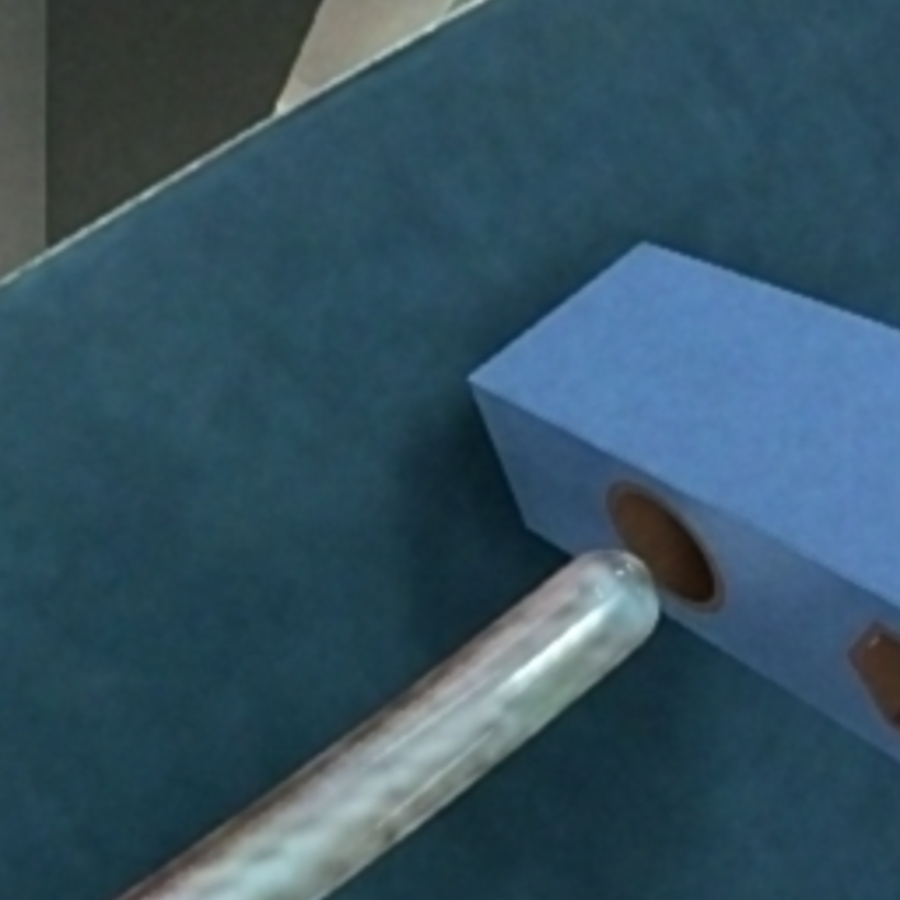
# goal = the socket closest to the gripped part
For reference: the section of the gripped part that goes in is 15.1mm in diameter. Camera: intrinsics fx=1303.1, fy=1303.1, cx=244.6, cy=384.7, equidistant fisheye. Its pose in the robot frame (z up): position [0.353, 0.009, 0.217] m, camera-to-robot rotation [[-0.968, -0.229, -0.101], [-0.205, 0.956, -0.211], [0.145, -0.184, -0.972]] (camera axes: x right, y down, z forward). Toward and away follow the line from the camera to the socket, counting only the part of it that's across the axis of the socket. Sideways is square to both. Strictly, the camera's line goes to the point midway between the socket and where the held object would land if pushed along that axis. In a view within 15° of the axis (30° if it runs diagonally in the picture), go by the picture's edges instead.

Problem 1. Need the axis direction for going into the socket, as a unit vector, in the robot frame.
[-0.66, -0.75, 0.00]
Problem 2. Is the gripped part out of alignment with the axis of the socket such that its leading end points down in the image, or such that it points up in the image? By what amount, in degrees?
1.3° down
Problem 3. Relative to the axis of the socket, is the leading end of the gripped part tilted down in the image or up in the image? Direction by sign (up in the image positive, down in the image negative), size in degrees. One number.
-1.3
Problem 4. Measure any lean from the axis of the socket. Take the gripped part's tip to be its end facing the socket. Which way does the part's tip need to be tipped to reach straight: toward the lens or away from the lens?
Toward the lens, by 4.5°.
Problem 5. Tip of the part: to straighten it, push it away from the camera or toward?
Toward
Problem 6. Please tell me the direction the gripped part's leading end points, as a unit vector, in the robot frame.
[-0.69, -0.72, -0.07]
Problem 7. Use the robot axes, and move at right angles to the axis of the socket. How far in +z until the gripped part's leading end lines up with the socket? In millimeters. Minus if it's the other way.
-3.0
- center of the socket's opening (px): [664, 548]
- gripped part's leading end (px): [642, 572]
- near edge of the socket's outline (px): [686, 528]
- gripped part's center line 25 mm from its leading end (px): [514, 677]
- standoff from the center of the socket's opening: 6.2 mm
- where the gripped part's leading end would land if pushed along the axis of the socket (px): [672, 545]
